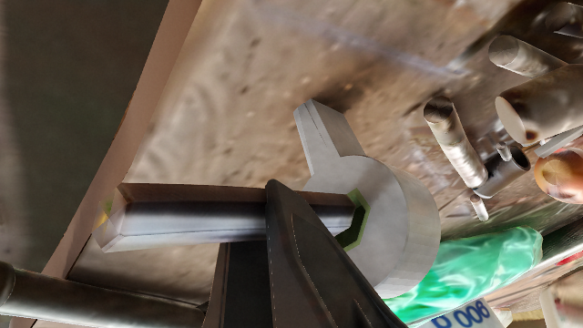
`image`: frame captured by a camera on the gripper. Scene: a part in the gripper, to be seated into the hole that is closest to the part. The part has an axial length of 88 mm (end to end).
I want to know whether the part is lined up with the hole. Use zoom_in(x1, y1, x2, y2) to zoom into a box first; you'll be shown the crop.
zoom_in(230, 130, 400, 300)
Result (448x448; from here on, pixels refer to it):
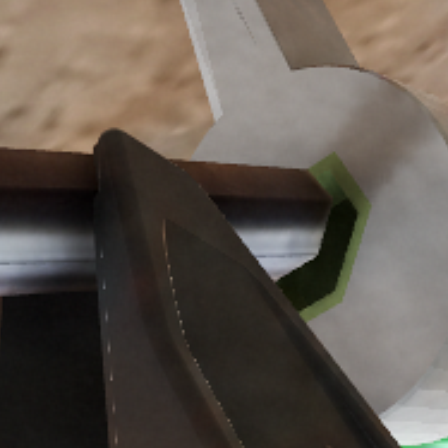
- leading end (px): (295,225)
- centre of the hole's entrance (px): (303,247)
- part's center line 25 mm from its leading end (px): (179,226)
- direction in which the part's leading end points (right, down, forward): [0.59, 0.07, 0.80]
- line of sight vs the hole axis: 36 deg
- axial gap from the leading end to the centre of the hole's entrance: 2.2 mm
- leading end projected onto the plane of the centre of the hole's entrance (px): (306,227)
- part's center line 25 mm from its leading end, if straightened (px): (165,195)
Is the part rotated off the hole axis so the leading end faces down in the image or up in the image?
up
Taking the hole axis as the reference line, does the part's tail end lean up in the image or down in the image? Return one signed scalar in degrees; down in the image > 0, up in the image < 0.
+7
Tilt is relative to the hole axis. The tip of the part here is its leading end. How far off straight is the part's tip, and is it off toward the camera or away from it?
6°, away from the camera
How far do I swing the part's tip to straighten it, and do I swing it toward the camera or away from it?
6°, toward the camera
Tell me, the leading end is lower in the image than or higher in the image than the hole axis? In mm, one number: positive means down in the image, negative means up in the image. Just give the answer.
-2.4
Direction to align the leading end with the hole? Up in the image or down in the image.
down
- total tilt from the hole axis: 10 deg
